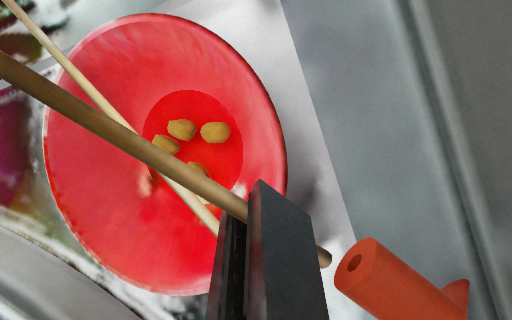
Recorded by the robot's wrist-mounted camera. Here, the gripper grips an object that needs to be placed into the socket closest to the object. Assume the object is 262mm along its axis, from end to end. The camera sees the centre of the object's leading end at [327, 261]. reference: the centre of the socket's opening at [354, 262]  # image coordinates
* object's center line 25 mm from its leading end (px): [276, 230]
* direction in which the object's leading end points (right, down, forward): [0.74, 0.50, 0.46]
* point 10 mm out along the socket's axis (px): [332, 246]
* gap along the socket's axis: 6.8 mm
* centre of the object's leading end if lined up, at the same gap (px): [339, 251]
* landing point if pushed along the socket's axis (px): [341, 272]
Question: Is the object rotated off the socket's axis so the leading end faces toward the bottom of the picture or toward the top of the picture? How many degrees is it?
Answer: 4° up
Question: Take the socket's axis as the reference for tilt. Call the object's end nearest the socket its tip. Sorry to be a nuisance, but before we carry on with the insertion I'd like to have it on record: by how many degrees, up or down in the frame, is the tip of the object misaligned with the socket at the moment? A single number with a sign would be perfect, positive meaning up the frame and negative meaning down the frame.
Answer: +4°
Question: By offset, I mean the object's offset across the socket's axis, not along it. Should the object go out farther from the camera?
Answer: No
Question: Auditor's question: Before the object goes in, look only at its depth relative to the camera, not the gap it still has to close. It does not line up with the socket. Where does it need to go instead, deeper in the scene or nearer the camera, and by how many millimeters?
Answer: Nearer the camera, 3.6 mm
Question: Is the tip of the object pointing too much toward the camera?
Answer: No
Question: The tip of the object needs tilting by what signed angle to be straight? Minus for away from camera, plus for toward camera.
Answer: +17°
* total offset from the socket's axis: 6.4 mm
